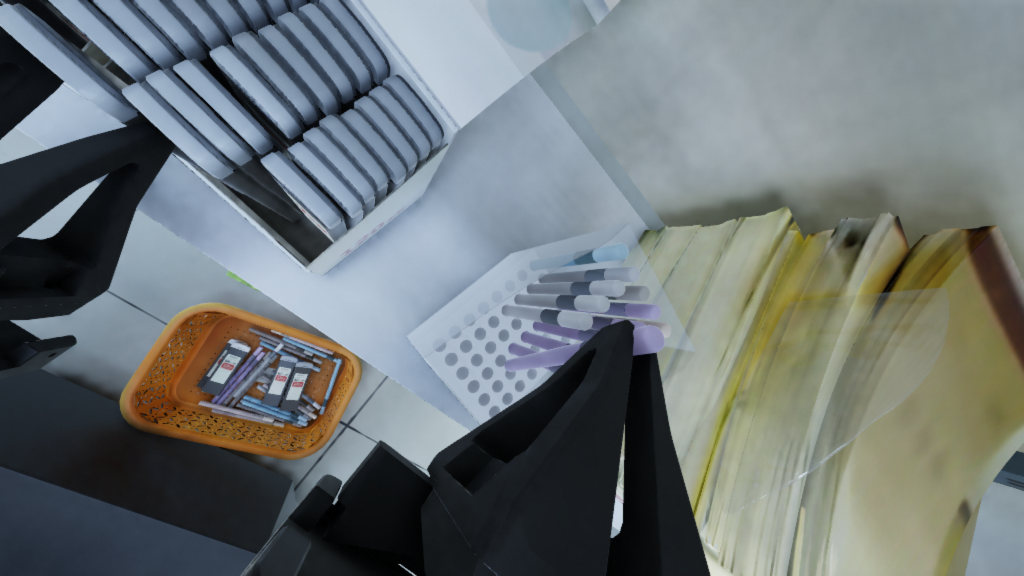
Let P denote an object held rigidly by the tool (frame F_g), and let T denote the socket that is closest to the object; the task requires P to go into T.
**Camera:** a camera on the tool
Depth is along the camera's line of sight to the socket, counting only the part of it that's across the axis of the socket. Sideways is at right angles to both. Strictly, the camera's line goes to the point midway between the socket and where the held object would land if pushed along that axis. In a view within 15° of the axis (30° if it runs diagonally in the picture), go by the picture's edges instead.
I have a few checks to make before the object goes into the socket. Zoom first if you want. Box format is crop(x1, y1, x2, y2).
crop(470, 320, 570, 420)
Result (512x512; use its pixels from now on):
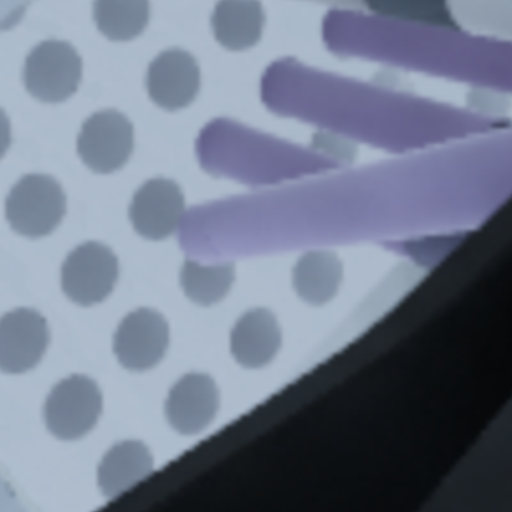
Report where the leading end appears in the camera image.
[201, 233]
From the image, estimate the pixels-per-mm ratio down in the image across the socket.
6.9
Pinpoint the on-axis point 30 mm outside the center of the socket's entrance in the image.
[249, 258]
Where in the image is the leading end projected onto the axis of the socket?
[200, 231]
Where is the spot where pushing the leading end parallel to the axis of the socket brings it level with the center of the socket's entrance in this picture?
[159, 211]
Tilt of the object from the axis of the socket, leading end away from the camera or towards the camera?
Away
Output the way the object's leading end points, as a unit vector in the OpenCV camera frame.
[-0.35, 0.30, 0.89]
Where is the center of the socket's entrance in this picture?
[159, 209]
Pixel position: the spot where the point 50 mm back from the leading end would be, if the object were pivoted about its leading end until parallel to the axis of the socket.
[390, 336]
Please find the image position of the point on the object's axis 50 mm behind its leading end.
[354, 205]
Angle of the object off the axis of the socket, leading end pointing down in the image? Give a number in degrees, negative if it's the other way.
12
